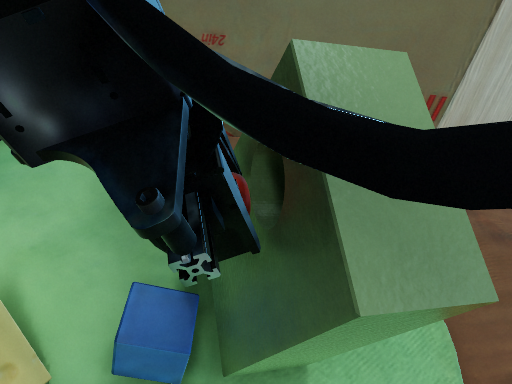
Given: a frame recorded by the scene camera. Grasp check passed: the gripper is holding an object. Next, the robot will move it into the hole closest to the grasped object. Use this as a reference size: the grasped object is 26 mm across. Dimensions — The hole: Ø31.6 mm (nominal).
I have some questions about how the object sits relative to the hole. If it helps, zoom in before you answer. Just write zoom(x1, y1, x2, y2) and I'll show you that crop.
zoom(130, 80, 360, 310)
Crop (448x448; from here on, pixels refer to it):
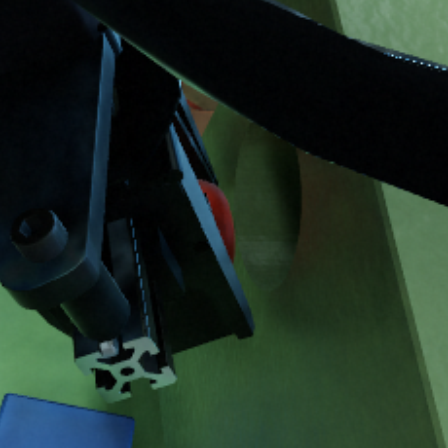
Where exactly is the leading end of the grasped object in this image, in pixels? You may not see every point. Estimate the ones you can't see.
[232, 227]
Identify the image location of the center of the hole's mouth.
[264, 200]
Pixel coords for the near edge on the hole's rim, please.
[301, 198]
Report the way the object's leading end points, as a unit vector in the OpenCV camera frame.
[0.98, -0.14, 0.15]
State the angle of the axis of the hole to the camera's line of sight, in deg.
68
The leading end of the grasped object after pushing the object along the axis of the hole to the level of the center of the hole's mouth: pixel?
[248, 227]
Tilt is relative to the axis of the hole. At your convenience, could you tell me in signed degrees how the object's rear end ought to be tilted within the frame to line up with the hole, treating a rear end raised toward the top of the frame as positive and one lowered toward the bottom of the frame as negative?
+8°
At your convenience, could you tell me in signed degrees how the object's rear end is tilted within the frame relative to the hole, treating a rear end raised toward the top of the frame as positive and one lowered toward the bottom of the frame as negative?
-8°
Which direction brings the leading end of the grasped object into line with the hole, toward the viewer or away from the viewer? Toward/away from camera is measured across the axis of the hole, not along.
Toward
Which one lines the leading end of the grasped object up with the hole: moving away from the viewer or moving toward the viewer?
Toward
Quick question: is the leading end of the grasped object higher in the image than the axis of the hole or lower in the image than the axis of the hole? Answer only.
Lower
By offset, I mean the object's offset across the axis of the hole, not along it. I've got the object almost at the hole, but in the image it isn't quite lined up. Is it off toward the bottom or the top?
bottom
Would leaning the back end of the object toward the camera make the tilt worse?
No
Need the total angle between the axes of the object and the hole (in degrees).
14
